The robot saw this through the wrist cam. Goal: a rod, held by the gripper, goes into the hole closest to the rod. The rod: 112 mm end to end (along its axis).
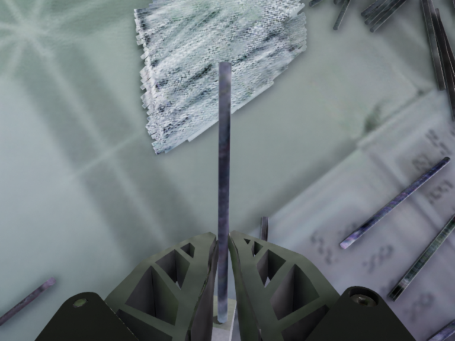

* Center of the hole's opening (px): (218, 319)
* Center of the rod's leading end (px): (222, 319)
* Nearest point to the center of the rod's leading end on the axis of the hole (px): (219, 314)
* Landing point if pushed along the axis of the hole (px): (221, 324)

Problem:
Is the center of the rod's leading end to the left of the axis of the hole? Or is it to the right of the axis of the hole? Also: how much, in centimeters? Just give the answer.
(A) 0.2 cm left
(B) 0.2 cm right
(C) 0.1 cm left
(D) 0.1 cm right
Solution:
B

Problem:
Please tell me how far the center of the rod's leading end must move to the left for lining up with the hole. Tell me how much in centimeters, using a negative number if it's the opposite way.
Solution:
+0.2

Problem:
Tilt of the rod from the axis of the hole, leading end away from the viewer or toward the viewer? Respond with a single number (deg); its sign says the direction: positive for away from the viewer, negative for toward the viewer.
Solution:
+9.1

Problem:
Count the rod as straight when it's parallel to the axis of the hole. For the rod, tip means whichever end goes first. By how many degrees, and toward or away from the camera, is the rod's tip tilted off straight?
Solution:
9.1 degrees, away from the camera.

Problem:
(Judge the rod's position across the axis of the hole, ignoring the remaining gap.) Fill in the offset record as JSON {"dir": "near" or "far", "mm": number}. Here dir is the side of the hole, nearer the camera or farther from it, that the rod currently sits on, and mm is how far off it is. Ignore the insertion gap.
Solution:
{"dir": "near", "mm": 3}

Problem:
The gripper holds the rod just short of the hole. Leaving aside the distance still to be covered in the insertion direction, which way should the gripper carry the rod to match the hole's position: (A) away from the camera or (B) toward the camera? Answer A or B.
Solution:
A

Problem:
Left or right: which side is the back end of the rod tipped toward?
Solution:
Left
